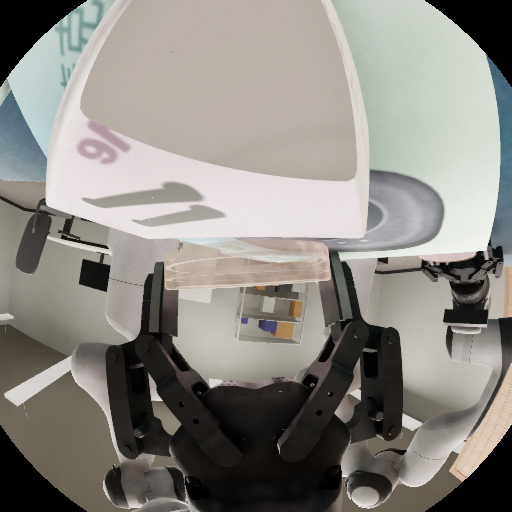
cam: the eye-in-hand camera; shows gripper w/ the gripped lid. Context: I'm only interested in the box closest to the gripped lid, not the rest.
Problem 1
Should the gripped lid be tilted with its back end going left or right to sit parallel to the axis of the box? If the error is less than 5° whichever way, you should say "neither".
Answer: Left
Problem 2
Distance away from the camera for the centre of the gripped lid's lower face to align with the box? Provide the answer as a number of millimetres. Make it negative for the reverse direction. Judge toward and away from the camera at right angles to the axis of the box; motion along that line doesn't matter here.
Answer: -29.4
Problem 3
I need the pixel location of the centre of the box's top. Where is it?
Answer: (250, 220)
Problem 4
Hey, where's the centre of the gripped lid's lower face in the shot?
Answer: (246, 257)
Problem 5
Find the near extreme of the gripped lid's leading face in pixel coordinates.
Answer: (249, 239)
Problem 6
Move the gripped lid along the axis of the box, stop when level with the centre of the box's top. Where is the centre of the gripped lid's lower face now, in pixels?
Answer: (249, 238)
